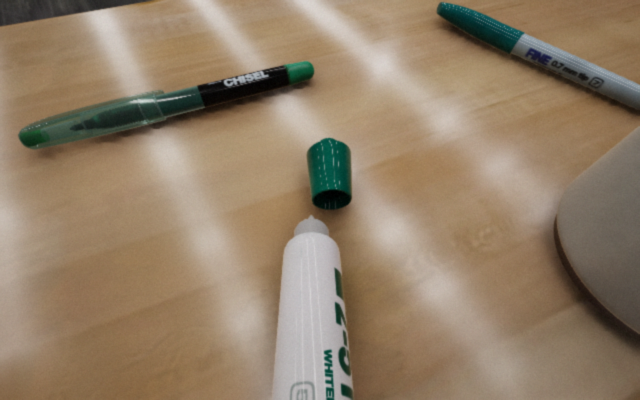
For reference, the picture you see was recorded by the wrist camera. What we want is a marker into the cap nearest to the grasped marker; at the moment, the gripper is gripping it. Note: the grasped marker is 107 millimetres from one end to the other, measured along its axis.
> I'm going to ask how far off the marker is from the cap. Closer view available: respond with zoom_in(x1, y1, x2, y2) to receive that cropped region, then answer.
zoom_in(190, 120, 430, 360)
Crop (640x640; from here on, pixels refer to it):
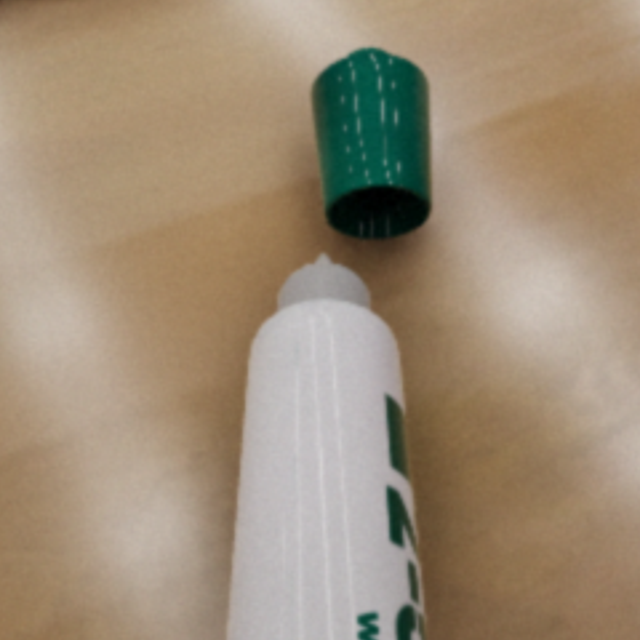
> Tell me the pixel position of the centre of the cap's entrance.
x=378, y=213
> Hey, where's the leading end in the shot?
x=323, y=256
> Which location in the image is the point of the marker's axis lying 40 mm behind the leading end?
x=326, y=543
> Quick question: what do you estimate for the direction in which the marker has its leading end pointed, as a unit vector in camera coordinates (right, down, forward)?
[-0.03, -0.65, 0.76]
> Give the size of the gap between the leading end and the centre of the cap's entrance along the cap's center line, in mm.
6.7 mm
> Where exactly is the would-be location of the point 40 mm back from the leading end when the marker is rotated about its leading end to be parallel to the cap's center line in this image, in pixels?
x=332, y=581
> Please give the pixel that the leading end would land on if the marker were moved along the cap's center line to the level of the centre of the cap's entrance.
x=322, y=214
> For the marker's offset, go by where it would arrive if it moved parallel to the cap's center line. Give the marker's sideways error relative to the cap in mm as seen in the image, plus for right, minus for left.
-7.7 mm
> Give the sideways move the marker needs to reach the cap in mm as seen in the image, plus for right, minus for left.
+7.7 mm
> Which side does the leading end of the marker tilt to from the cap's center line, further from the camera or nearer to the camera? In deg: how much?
Further, 18°
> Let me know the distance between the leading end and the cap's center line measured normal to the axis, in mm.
7.8 mm
